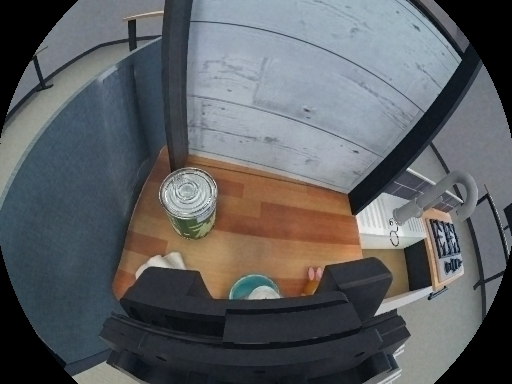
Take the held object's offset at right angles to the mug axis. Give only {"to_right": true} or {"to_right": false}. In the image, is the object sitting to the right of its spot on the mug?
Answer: {"to_right": true}
